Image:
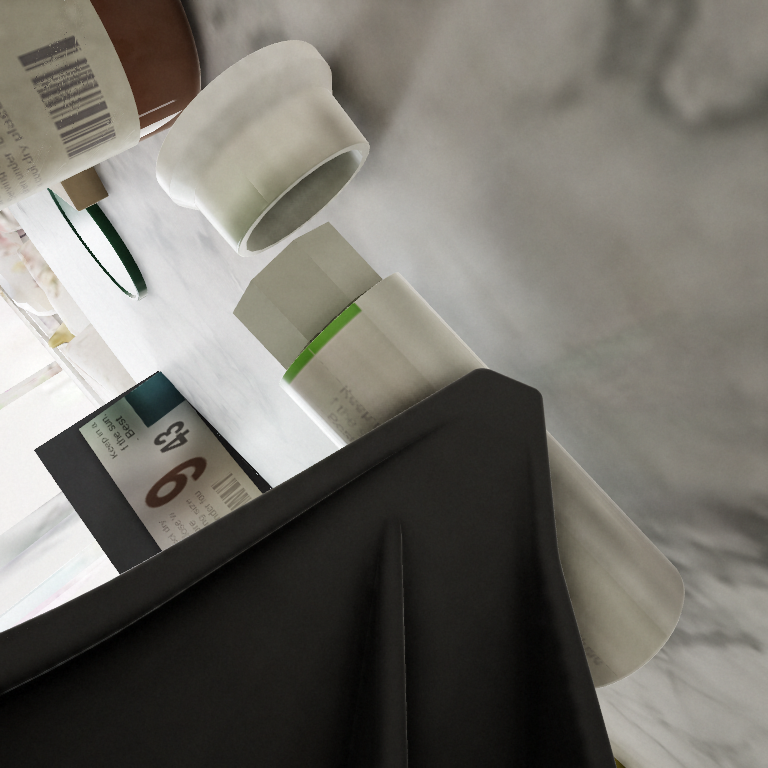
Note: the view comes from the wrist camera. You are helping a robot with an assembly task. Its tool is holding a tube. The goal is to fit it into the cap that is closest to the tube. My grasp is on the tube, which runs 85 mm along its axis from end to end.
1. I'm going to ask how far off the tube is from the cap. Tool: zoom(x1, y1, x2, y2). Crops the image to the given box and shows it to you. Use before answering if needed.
zoom(20, 90, 400, 470)
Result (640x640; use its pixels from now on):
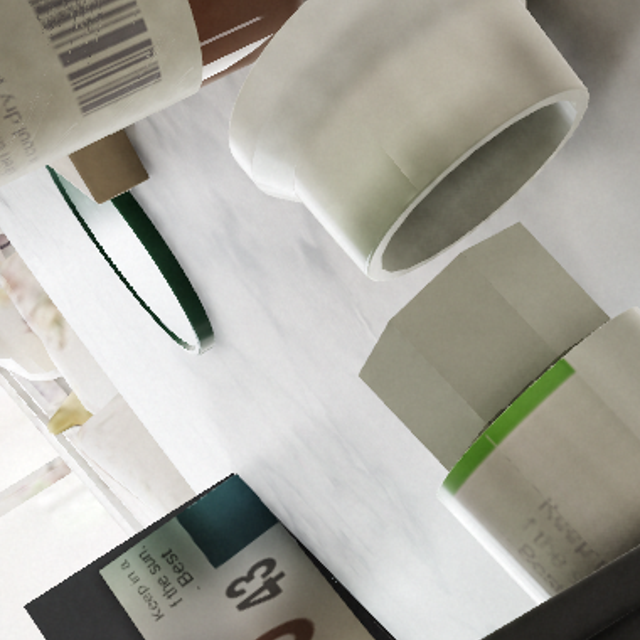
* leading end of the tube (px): [446, 305]
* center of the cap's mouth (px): [480, 189]
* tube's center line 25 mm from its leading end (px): [610, 480]
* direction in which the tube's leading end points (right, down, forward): [-0.68, -0.73, -0.01]
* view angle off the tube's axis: 76°

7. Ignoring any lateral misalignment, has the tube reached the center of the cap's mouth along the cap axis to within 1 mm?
no
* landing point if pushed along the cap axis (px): [406, 257]
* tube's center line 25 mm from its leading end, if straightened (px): [598, 490]

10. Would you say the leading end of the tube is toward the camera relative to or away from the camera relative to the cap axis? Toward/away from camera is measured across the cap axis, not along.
away

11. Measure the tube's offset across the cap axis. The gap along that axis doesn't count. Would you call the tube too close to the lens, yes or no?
No

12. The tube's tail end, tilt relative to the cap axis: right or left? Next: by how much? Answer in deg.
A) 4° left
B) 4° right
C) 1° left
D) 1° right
B

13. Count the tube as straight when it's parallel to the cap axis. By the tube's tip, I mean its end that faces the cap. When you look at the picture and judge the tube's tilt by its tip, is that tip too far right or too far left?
The tip is too far left.

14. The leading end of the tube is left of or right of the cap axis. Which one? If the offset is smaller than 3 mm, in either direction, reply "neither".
left

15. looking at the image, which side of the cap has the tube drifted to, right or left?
left

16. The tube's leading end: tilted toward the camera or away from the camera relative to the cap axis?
away

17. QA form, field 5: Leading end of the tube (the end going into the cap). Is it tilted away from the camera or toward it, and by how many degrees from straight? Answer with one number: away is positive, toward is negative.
5°
